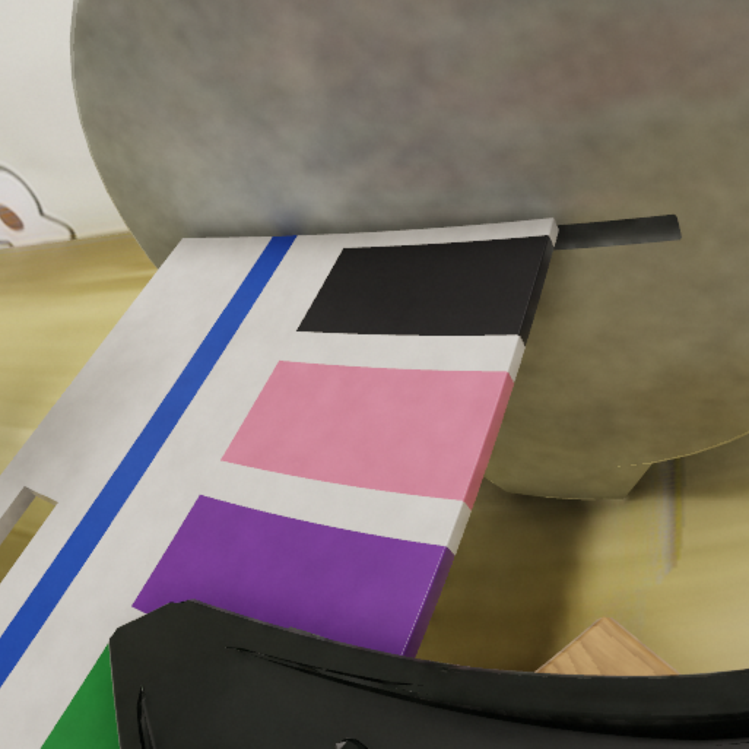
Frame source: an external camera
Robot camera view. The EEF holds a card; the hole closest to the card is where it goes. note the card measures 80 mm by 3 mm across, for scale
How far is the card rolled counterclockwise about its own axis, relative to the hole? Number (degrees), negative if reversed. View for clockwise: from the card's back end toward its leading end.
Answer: 1.1

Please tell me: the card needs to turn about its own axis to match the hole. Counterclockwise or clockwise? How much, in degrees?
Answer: clockwise, 1.1°
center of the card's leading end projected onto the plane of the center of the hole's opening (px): (344, 234)

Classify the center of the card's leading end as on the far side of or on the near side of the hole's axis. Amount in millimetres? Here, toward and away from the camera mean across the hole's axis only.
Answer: far side, 9 mm

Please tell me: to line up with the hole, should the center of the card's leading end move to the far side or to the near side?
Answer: near side

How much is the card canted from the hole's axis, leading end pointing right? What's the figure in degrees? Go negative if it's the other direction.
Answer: -0.9
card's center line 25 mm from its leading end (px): (279, 345)

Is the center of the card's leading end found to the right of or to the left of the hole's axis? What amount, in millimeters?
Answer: left, 15 mm

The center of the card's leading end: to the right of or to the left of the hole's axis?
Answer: left

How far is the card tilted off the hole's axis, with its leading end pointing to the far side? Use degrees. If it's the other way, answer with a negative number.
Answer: -0.2

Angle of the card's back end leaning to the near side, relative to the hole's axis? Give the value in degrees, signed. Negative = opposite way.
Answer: -0.2
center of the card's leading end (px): (341, 238)
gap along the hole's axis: 1 mm
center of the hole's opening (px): (435, 244)
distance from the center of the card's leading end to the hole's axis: 17 mm
